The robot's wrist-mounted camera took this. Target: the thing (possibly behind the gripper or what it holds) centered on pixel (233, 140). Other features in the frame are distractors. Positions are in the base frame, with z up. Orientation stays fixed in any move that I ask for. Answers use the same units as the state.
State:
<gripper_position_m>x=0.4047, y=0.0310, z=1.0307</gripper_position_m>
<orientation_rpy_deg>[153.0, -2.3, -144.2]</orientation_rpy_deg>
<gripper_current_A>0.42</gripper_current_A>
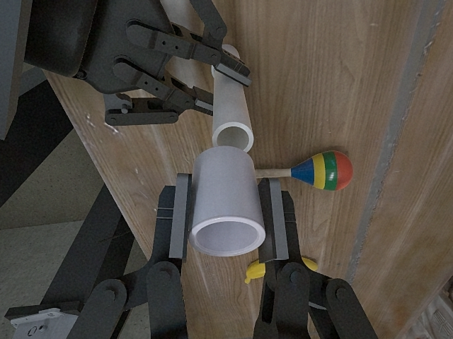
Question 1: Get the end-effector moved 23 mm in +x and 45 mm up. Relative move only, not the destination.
x=0.0230, y=0.0000, z=0.0450
